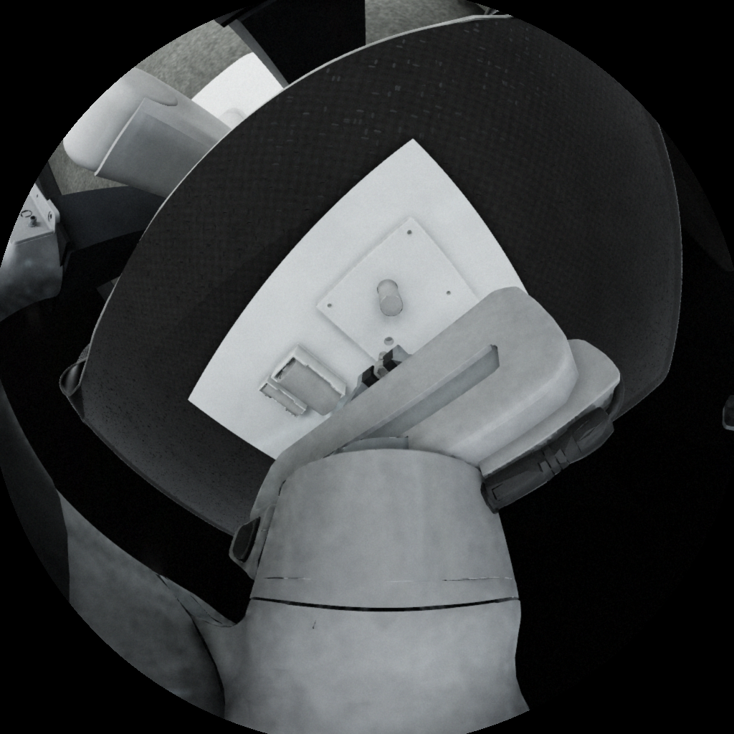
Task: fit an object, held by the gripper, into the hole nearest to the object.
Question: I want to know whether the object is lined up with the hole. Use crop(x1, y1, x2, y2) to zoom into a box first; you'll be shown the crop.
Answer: crop(330, 290, 430, 390)
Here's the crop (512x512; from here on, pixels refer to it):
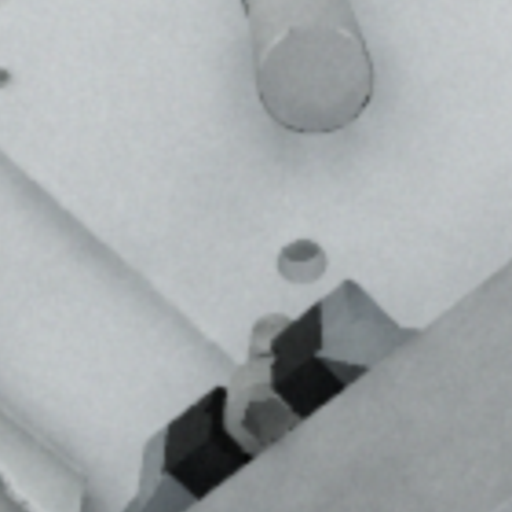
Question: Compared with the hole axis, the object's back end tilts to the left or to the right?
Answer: Left
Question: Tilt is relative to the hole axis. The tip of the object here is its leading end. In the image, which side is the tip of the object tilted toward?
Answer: Right
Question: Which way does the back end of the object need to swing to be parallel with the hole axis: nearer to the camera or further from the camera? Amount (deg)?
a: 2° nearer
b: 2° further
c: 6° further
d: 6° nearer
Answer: c
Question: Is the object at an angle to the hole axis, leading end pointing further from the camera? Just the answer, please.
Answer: Yes
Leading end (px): [276, 336]
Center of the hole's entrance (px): [302, 263]
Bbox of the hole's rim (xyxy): [277, 241, 327, 285]
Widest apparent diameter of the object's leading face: 51 px
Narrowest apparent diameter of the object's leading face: 46 px
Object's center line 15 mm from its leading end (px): [272, 378]
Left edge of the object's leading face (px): [250, 338]
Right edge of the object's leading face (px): [301, 333]
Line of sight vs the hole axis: 28°
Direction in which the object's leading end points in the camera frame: [0.10, -0.46, 0.88]
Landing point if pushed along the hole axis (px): [268, 256]
